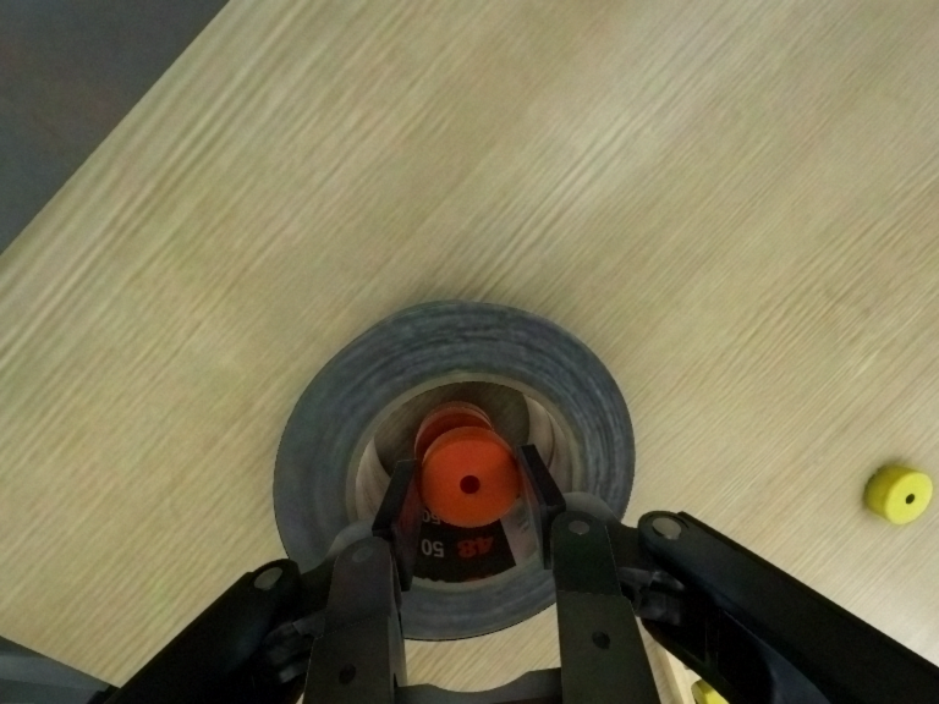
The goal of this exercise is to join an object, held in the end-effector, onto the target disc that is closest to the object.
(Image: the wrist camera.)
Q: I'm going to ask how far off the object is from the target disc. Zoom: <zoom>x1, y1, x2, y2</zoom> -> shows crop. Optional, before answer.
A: <zoom>350, 380, 540, 570</zoom>
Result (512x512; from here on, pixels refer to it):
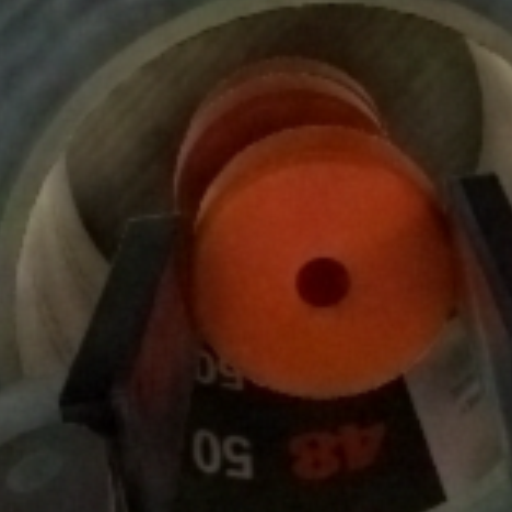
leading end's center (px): (321, 240)
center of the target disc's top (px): (291, 202)
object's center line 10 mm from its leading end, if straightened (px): (332, 280)

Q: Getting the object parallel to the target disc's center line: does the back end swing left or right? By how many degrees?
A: right, 8 degrees
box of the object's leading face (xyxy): [194, 121, 446, 353]
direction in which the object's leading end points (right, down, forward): [-0.02, -0.19, 0.98]
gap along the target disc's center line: 11.9 mm
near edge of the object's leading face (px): (290, 125)
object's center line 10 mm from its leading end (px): (322, 281)
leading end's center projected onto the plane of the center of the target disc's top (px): (309, 201)
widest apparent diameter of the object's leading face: 252 px
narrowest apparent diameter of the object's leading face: 230 px
